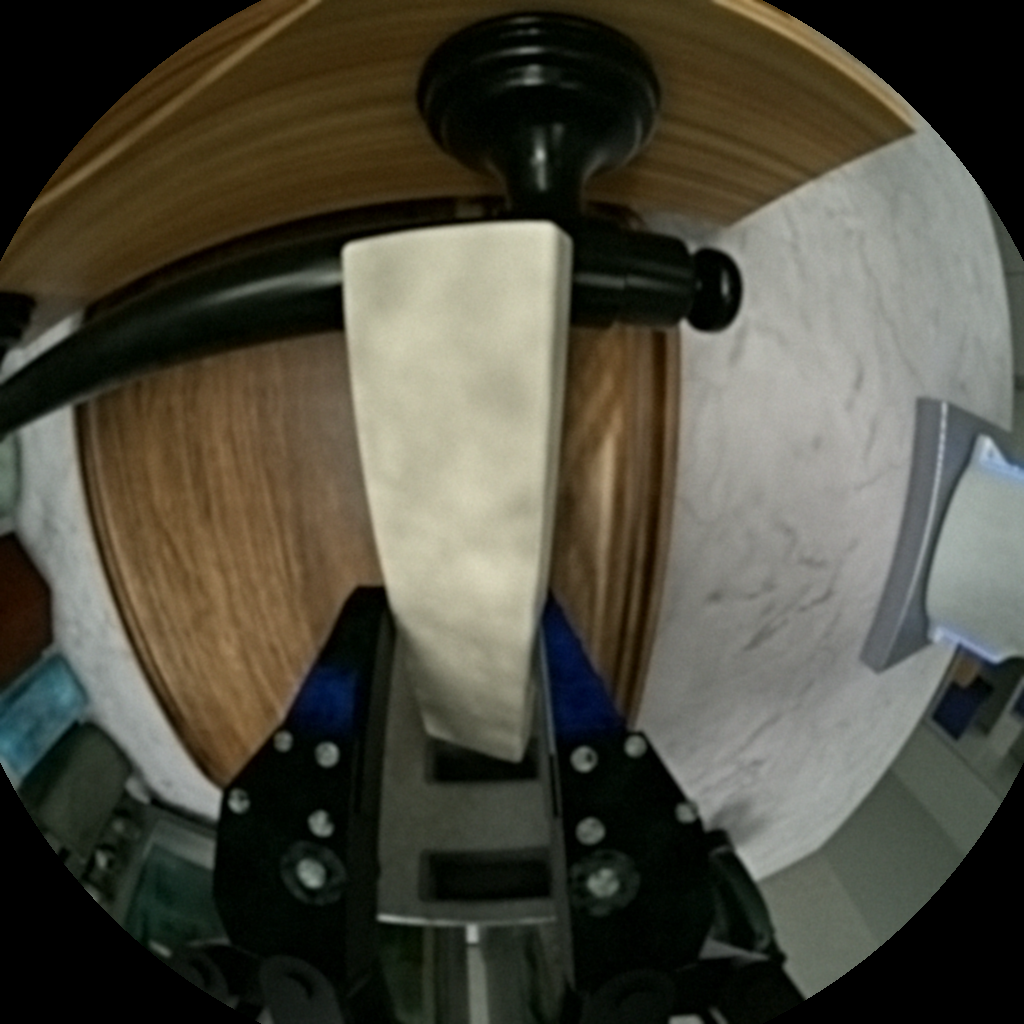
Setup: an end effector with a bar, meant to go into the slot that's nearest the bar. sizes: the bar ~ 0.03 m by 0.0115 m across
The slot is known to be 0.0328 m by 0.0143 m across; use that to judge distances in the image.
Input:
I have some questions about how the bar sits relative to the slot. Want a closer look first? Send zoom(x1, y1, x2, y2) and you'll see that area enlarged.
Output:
zoom(150, 350, 670, 870)
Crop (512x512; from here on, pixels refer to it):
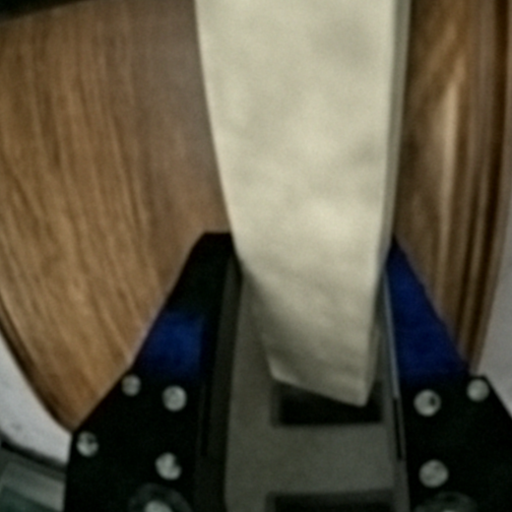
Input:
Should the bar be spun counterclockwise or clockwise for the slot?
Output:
Counterclockwise
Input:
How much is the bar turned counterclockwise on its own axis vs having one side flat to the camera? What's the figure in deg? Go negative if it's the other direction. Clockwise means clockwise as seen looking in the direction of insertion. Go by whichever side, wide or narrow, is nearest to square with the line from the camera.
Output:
-26
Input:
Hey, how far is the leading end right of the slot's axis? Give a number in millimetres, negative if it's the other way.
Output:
-1
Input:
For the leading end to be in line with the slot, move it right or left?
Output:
Right
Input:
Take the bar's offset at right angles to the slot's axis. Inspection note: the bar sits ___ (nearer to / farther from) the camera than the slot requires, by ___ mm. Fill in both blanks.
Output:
Farther from, 6 mm
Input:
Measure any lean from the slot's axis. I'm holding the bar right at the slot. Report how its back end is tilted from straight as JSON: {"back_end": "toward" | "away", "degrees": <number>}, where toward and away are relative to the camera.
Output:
{"back_end": "toward", "degrees": 4}
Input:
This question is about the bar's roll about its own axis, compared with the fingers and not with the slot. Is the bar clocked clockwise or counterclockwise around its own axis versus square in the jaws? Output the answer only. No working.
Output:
Clockwise
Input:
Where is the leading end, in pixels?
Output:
[322, 378]
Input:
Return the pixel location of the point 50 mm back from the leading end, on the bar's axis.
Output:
[313, 278]
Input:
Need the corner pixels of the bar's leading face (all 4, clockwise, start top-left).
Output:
[286, 350], [374, 377], [363, 408], [271, 378]
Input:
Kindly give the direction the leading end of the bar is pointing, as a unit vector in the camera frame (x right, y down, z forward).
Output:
[-0.02, 0.85, 0.52]
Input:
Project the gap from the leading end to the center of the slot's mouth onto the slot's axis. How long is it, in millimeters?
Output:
7 mm
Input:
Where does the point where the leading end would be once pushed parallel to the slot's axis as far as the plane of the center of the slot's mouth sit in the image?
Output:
[324, 389]
